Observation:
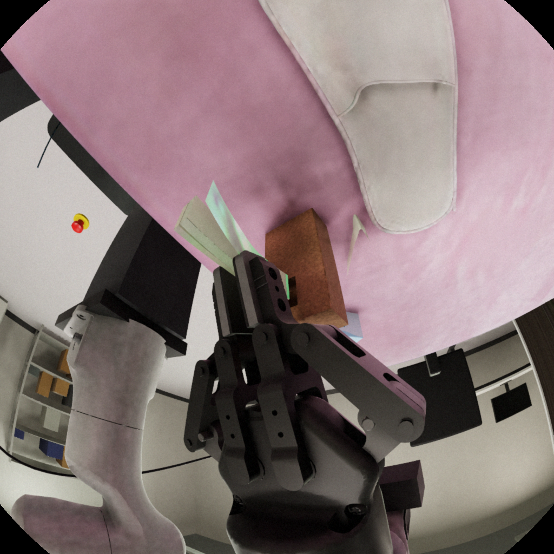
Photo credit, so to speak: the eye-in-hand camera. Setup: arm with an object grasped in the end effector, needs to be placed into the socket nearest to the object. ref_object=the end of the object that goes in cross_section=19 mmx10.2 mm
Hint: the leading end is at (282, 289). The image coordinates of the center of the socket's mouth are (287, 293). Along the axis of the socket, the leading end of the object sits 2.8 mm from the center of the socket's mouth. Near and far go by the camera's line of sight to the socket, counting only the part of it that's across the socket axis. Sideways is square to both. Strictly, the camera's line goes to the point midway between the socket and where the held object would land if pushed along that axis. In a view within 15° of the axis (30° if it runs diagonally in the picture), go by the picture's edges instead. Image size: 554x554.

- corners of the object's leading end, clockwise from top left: (275, 281), (287, 275), (289, 299), (276, 305)
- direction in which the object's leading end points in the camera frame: [0.60, 0.51, 0.62]
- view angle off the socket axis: 46 deg
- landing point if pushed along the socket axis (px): (285, 291)
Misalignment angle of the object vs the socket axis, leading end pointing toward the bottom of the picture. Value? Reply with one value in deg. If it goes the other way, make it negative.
0
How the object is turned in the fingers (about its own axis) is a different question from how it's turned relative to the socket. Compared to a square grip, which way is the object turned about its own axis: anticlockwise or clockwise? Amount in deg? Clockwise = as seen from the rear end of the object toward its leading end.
1 deg anticlockwise
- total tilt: 1 deg
